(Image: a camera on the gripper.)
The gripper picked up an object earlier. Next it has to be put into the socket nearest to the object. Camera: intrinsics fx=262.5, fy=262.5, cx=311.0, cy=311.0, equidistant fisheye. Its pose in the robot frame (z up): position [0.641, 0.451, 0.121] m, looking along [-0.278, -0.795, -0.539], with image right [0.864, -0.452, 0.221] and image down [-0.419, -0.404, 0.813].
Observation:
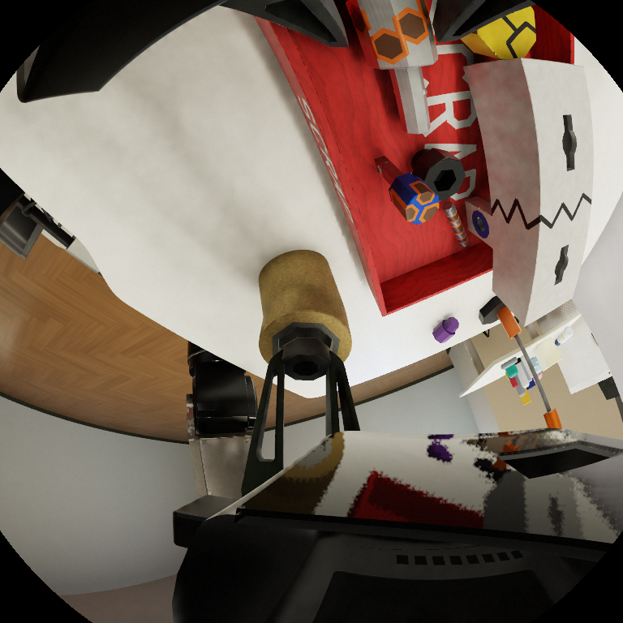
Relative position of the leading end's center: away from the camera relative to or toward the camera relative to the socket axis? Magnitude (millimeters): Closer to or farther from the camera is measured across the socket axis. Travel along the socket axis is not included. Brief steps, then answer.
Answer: Leading end at x=305, y=351, socket at x=305, y=348
Gap along the axis ≈ 4.4 mm
Pushed straight in, it lands at x=305, y=345
Its miss has a component of 2.6 px toward the camera
Scale that way ≈ 1.32 px/mm
Offset = 2.6 / 1.32 = 2.0 mm
=> Toward, 2.0 mm
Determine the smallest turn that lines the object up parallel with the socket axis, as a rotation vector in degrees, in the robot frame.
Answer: [-6, 3, -1]
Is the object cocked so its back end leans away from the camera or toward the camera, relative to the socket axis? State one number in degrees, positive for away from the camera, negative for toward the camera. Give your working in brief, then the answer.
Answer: If it were straight, the object would be seen about 45° from end-on
It's seen about 52° from end-on
Its back end leans 52 - 45 = 7° away from the camera, so its leading end points toward the camera
=> 7
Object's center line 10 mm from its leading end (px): x=305, y=367
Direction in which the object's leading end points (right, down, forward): [-0.03, -0.68, 0.73]
